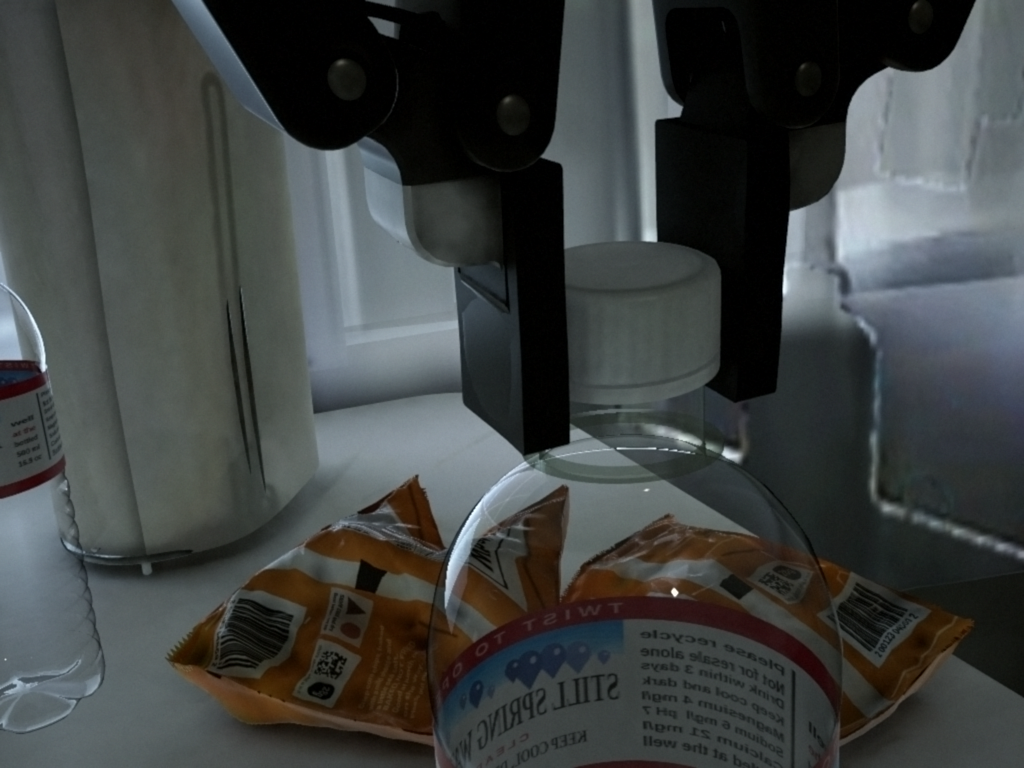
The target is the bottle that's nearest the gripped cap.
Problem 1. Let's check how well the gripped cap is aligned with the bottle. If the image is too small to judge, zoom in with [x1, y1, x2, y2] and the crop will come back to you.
[410, 140, 810, 540]
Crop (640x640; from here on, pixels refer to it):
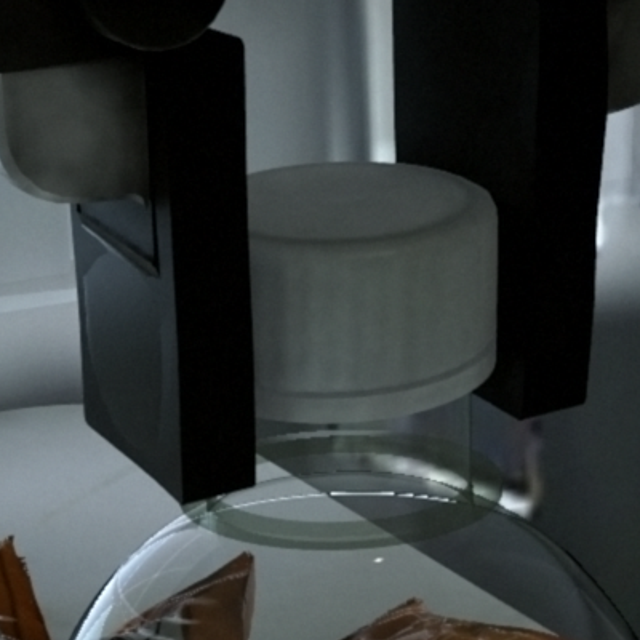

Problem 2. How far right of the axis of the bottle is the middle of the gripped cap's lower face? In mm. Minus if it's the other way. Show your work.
Bottom at (335, 357), bottle at (338, 475)
Gap along the axis ≈ 11.3 mm
Pushed straight on, it lands at (339, 477)
Its miss has a component of 1.0 px right
Scale that way ≈ 10.96 px/mm
Offset = 1.0 / 10.96 = 0.1 mm
=> 0.1

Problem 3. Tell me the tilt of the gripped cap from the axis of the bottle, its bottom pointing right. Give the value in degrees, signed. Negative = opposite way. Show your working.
Bottom at (335, 357)
10 mm back along its center line: (333, 252)
If it were straight, that would be at (330, 248)
The difference has a component of 2.3 px right
At about 11.45 px/mm, that's 2.3 / 11.45 = 0.2 mm
Its tail end leans asin(0.2 / 10) = 1° that way, so its bottom points left
=> -1

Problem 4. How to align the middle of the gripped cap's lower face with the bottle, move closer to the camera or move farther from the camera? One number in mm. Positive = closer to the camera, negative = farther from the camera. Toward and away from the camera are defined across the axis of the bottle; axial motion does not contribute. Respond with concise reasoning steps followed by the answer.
Bottom at (335, 357), bottle at (338, 475)
Gap along the axis ≈ 11.3 mm
Pushed straight on, it lands at (339, 477)
Its miss has a component of 1.7 px closer to the camera
Scale that way ≈ 3.58 px/mm
Offset = 1.7 / 3.58 = 0.5 mm
=> -0.5

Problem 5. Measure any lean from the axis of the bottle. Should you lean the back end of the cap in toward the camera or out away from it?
away

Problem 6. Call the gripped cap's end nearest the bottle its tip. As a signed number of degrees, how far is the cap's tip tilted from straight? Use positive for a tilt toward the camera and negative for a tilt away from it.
-7°

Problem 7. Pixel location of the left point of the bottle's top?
(177, 480)

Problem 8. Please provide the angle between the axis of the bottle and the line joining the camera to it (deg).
71 degrees

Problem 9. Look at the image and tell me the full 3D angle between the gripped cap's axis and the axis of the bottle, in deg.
7 degrees
